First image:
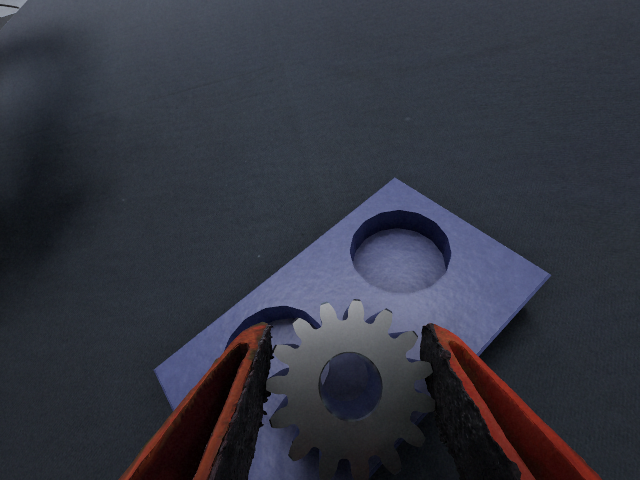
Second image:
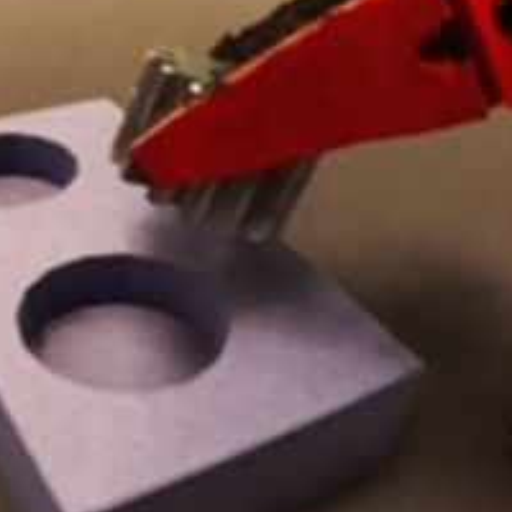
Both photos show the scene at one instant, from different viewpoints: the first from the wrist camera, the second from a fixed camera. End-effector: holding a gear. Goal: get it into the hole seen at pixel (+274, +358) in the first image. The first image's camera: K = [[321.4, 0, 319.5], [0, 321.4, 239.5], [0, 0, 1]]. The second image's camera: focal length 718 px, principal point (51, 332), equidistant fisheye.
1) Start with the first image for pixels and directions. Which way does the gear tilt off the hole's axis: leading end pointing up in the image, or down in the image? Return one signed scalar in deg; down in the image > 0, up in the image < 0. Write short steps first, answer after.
Leading end at (344, 375)
20 mm back along its center line: (348, 382)
If it were straight, that would be at (336, 359)
The difference has a component of 23.1 px down in the image
At about 3.99 px/mm, that's 23.1 / 3.99 = 5.8 mm
Its back end leans asin(5.8 / 20) = 17° that way, so its leading end points up in the image
So: -17
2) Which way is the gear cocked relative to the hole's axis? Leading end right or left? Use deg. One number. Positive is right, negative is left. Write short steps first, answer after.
Leading end at (344, 375)
20 mm back along its center line: (348, 382)
If it were straight, that would be at (336, 359)
The difference has a component of 10.9 px right
At about 3.76 px/mm, that's 10.9 / 3.76 = 2.9 mm
Its back end leans asin(2.9 / 20) = 8° that way, so its leading end points left
So: -8
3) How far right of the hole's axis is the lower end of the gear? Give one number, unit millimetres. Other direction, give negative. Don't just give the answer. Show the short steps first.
Leading end at (344, 375), hole at (274, 358)
Gap along the axis ≈ 16.1 mm
Pushed straight in, it lands at (348, 384)
Its miss has a component of 74.8 px right
Scale that way ≈ 2.62 px/mm
Offset = 74.8 / 2.62 = 28.5 mm
So: 28.5
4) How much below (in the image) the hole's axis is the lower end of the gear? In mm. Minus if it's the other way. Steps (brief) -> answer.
Leading end at (344, 375), hole at (274, 358)
Gap along the axis ≈ 16.1 mm
Pushed straight in, it lands at (348, 384)
Its miss has a component of 28.6 px down in the image
Scale that way ≈ 2.81 px/mm
Offset = 28.6 / 2.81 = 10.2 mm
So: 10.2
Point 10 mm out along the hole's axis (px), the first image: (266, 351)
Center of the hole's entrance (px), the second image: (123, 315)
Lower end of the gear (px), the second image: (197, 187)
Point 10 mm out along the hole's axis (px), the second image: (126, 276)
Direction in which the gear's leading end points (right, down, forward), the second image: [-0.31, 0.75, 0.58]
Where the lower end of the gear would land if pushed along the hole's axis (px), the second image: (189, 246)
